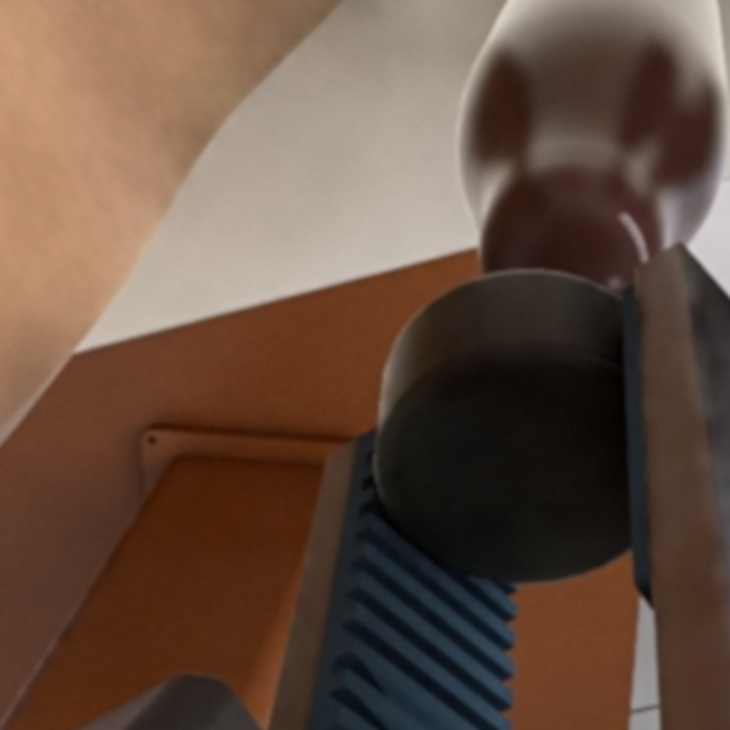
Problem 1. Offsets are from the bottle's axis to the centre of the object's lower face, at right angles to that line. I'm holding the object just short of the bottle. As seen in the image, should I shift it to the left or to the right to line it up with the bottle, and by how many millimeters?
To the right, 2.0 mm

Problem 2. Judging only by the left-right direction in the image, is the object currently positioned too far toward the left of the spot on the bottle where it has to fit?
Yes

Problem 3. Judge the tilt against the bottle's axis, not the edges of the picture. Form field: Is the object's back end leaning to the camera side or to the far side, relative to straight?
The back end leans 8° to the far side.

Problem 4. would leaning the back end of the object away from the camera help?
no

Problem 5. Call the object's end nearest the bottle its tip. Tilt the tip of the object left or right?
Right

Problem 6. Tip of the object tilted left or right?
Left

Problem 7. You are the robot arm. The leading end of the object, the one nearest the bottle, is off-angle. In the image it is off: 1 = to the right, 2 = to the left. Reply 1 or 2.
2

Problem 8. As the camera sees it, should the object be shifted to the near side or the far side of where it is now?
the far side

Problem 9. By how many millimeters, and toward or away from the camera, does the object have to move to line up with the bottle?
4.1 mm away from the camera.

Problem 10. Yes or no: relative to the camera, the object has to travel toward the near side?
No
